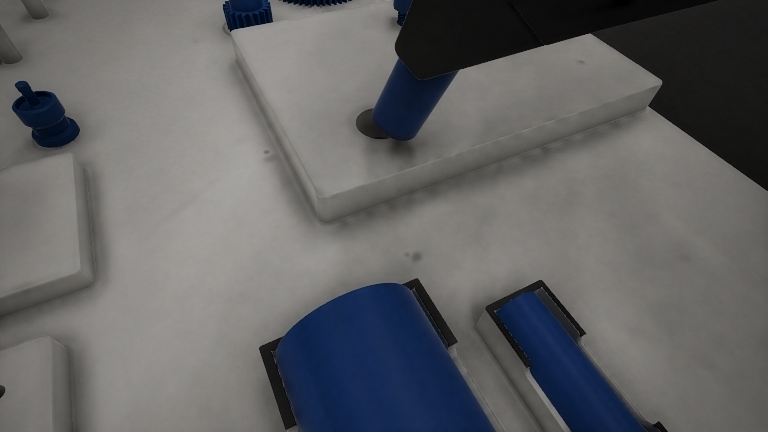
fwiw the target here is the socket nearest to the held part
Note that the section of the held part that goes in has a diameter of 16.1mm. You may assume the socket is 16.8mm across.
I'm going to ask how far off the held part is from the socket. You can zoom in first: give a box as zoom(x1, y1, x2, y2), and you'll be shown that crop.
zoom(310, 40, 480, 210)
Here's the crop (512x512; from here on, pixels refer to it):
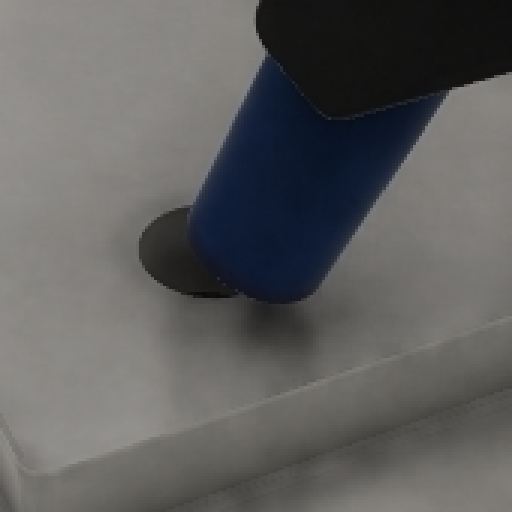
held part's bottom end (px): [255, 247]
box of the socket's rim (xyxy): [138, 204, 284, 296]
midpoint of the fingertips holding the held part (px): [350, 48]
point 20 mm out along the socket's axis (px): [218, 93]
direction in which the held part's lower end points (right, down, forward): [-0.37, 0.49, 0.79]
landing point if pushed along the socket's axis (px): [251, 300]
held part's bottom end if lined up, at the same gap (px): [213, 196]
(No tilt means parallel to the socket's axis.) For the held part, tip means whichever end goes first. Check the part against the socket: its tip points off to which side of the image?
Left
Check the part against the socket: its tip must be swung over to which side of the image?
Right
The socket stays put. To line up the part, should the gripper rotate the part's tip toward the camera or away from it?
Rotate the tip 6° toward the camera.
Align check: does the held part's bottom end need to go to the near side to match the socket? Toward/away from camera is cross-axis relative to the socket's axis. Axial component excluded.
no
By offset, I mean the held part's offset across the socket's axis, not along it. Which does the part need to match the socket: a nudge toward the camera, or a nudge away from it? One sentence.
It needs a nudge away from the camera.
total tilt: 20 degrees
